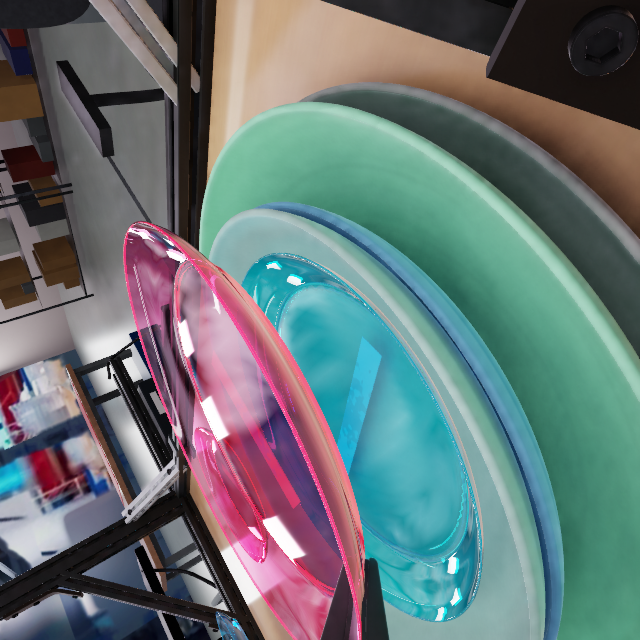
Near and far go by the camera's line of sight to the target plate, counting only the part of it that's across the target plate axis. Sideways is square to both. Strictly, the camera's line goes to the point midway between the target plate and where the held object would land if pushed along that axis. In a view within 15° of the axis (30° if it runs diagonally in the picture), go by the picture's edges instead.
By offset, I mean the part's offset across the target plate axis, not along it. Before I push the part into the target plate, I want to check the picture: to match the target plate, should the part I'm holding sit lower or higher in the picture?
lower
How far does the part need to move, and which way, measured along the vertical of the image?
20 mm toward the bottom
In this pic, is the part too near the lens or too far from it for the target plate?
Too near
